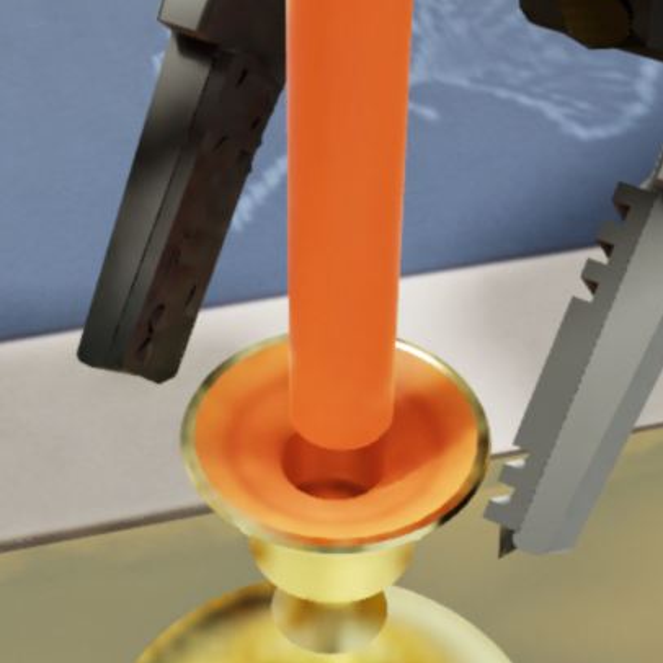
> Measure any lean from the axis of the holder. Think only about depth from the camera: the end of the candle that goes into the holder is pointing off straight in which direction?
Toward the camera
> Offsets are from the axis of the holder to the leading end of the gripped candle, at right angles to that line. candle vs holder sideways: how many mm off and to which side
0.6 mm, right
